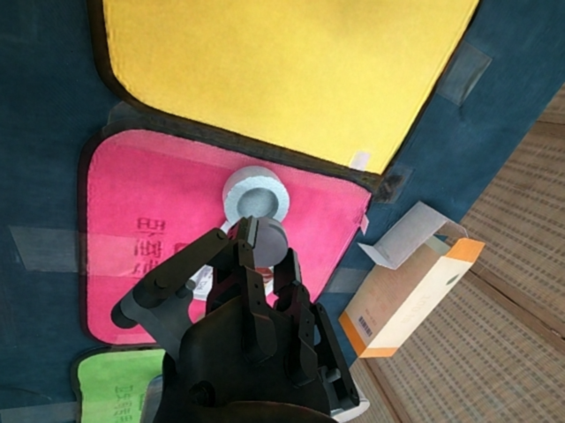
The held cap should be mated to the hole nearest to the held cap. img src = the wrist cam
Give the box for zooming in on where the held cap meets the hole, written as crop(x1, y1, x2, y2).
crop(200, 170, 320, 290)
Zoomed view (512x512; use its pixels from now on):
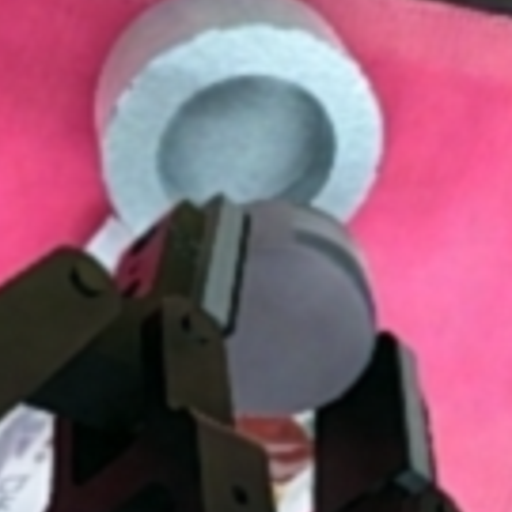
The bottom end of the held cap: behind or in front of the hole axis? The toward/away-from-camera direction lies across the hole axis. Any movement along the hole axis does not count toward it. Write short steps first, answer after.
Leading end at [272, 283], hole at [248, 157]
Gap along the axis ≈ 30.5 mm
Pushed straight in, it lands at [244, 206]
Its miss has a component of 44.9 px away from the viewer
Scale that way ≈ 3.72 px/mm
Offset = 44.9 / 3.72 = 12.1 mm
Answer: Behind
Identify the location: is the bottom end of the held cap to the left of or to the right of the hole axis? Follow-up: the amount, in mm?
Left, 4.8 mm
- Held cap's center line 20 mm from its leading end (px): [276, 337]
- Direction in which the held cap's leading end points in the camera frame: [-0.11, -0.41, 0.91]
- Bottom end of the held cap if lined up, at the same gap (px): [277, 230]
